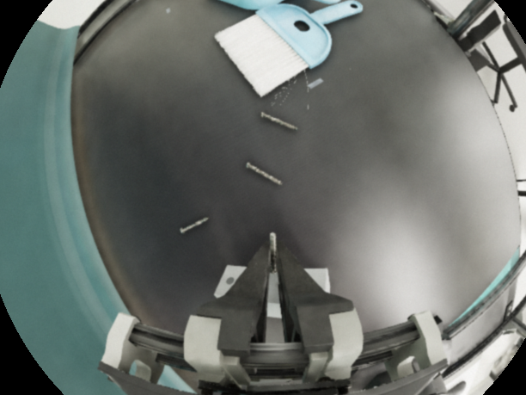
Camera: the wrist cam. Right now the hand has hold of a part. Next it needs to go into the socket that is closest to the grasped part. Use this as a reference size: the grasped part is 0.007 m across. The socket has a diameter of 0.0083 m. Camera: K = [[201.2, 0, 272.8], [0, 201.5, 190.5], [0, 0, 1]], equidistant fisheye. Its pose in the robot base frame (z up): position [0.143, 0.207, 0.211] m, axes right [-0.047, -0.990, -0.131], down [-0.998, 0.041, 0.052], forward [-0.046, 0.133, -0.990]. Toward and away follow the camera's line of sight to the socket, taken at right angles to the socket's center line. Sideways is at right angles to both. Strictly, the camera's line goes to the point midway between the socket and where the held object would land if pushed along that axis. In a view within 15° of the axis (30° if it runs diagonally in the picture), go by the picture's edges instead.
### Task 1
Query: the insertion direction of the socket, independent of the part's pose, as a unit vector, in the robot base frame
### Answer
[-0.85, -0.17, -0.50]
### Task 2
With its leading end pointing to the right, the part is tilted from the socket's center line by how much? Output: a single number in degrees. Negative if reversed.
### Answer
-14
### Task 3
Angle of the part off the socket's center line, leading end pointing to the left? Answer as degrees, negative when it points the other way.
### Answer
14
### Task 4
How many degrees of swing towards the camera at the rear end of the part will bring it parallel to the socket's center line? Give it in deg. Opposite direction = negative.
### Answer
-7
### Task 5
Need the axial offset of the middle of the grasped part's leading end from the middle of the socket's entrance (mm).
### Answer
15.3 mm
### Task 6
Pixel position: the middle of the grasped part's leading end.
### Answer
(273, 271)
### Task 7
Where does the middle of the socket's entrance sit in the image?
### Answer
(279, 285)
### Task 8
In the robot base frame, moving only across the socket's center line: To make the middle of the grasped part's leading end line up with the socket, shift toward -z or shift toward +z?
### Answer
+z
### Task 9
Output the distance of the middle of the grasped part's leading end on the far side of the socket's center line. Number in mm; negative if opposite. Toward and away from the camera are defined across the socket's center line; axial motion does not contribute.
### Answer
4.4
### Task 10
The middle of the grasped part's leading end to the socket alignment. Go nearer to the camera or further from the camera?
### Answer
nearer
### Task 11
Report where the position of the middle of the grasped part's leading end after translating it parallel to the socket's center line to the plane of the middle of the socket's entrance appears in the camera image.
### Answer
(278, 281)
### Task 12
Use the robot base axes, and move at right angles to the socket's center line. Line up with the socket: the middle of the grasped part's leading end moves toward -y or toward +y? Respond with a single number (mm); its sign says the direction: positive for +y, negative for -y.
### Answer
-1.1
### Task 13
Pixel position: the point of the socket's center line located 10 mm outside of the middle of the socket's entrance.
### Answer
(276, 279)
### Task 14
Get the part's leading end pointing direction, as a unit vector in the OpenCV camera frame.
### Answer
[0.01, 0.84, 0.55]
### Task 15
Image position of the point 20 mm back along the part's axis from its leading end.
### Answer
(273, 256)
